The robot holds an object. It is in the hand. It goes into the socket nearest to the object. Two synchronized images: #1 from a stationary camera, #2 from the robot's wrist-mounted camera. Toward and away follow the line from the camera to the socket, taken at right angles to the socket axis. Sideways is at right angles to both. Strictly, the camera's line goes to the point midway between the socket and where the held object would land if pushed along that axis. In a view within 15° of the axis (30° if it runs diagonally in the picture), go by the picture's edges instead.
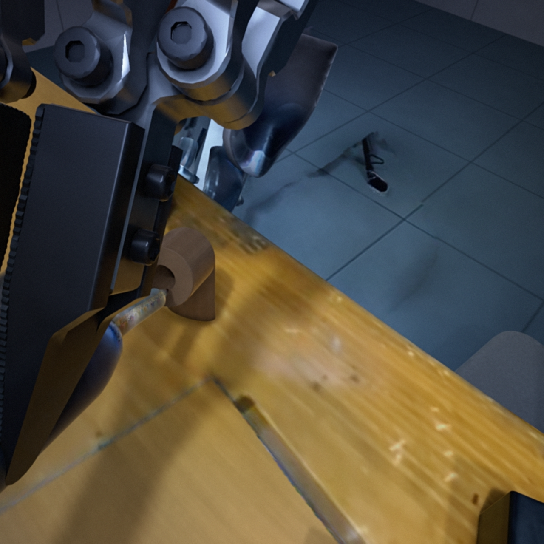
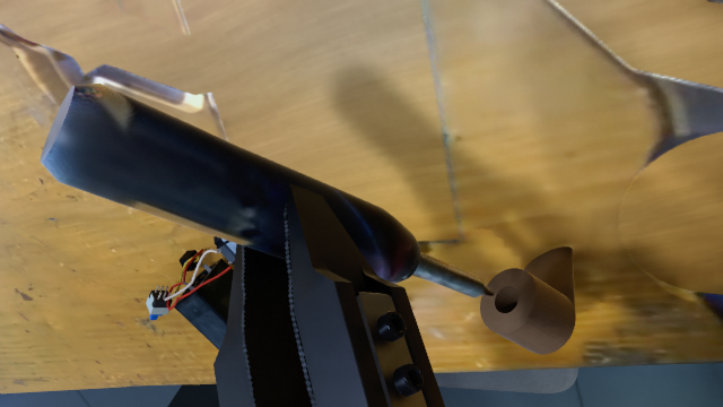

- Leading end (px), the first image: (167, 289)
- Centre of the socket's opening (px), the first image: (162, 277)
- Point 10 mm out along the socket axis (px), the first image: (148, 290)
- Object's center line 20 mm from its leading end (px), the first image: (139, 311)
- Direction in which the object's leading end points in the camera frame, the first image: [0.19, -0.28, 0.94]
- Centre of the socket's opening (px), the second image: (506, 299)
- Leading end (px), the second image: (493, 294)
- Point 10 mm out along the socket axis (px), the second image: (486, 287)
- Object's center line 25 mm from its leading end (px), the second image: (439, 273)
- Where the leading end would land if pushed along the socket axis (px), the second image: (497, 296)
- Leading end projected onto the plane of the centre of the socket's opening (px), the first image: (170, 287)
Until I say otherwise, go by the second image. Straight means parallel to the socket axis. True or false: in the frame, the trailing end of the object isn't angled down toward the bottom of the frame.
False
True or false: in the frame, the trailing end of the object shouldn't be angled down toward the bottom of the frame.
True
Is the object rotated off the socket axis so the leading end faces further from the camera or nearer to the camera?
Further
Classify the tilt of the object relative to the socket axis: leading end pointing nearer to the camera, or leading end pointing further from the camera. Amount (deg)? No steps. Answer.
5 degrees further
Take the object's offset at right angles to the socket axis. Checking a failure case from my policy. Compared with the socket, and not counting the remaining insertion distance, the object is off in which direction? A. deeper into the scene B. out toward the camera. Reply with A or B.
A
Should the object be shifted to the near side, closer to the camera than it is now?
Yes
